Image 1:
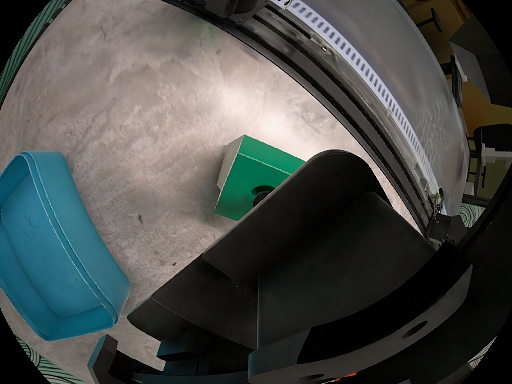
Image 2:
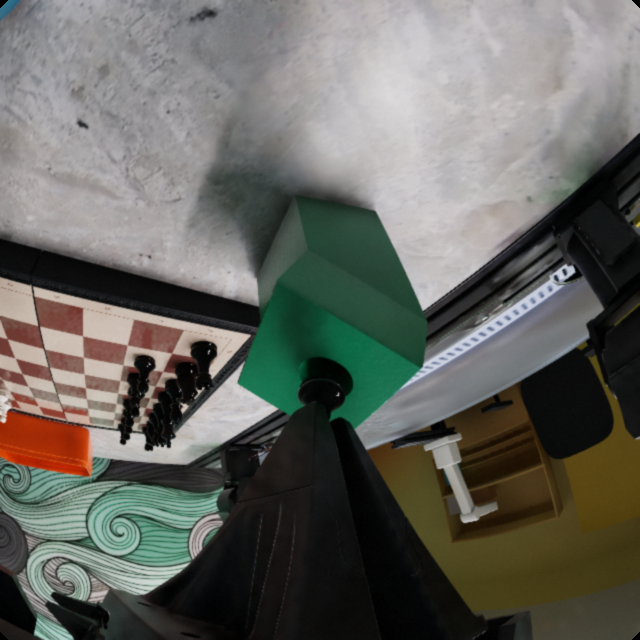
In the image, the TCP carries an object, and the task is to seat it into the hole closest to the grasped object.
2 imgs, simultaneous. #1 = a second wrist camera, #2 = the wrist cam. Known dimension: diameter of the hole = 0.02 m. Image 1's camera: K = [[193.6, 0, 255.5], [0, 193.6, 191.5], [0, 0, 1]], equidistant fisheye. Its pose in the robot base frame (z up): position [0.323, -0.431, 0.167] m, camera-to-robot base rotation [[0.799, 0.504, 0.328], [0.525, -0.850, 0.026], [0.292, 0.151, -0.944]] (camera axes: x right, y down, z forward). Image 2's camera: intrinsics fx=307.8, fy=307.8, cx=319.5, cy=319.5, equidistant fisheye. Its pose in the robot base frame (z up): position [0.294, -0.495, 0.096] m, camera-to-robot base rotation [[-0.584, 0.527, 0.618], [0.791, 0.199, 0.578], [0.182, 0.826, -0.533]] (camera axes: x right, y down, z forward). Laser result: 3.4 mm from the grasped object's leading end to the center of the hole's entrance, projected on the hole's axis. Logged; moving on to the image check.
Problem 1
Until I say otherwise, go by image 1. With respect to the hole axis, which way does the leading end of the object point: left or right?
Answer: left
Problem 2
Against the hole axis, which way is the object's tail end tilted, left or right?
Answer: right
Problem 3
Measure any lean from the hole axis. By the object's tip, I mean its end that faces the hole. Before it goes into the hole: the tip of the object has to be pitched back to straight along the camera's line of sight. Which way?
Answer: Toward the lens
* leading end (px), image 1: [265, 201]
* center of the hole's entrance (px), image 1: [265, 198]
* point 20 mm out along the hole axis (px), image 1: [263, 222]
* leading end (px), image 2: [322, 386]
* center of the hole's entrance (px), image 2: [325, 379]
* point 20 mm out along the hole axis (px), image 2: [304, 422]
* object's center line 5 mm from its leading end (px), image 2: [321, 398]
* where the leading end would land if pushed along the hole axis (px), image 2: [325, 379]
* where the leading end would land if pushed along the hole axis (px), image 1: [265, 198]
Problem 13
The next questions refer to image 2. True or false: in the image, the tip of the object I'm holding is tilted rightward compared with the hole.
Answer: False
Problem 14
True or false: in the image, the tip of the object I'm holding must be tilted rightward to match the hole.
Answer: True
